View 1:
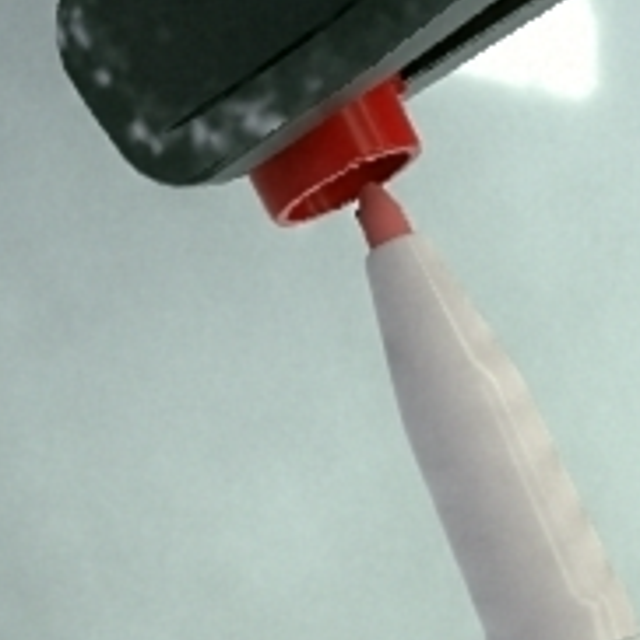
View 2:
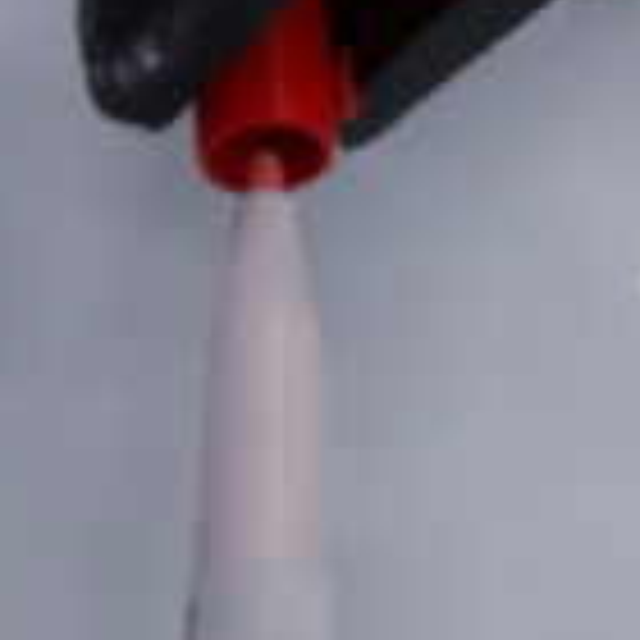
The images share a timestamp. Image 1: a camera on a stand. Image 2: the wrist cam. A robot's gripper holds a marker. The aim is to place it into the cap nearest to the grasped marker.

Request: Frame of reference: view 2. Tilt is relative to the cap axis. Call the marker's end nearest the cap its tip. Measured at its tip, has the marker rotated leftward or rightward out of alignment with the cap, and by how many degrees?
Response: Rightward, 5°
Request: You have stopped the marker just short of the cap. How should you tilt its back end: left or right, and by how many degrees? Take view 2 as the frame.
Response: Right, 5°
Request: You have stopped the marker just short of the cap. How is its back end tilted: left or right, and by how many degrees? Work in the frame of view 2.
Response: Left, 5°
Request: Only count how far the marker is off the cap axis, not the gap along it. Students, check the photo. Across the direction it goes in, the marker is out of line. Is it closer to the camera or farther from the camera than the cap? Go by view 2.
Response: Closer
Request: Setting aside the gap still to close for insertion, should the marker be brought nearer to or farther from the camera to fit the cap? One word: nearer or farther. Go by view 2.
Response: farther
